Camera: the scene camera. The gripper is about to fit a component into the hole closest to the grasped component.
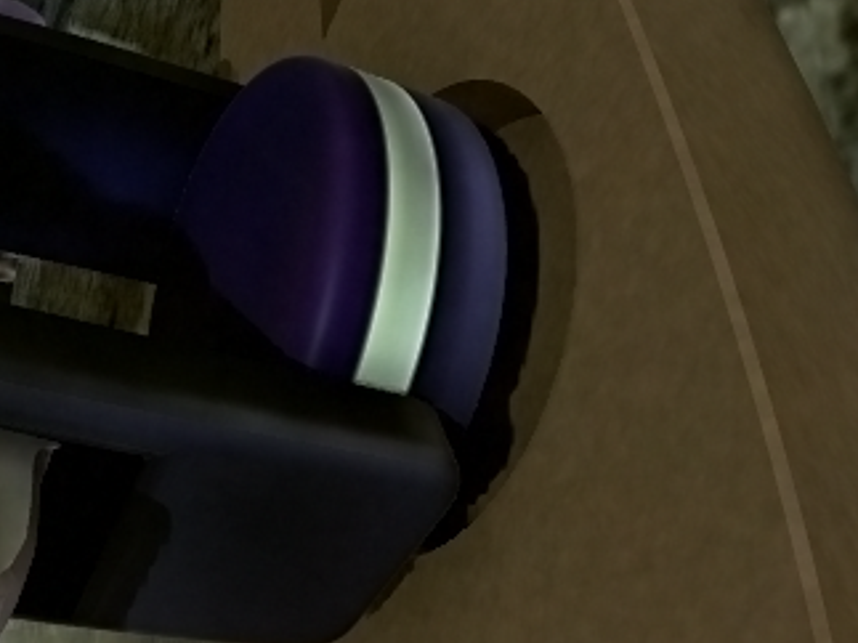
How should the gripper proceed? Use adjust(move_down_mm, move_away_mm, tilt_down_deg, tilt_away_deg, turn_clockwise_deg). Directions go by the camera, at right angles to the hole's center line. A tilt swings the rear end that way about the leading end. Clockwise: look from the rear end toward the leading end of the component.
adjust(-1.3, -5.9, 0, 0, 0)

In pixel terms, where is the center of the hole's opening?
(410, 313)

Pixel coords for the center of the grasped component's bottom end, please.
(368, 318)

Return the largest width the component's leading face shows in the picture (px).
456

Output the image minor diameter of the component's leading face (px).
222

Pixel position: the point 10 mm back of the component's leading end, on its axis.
(265, 293)

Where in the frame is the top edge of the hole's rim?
(468, 80)

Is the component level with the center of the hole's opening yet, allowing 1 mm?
yes

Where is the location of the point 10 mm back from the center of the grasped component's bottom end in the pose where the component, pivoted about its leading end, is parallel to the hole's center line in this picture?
(265, 293)

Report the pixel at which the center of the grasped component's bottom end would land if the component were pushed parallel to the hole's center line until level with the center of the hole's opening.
(373, 319)
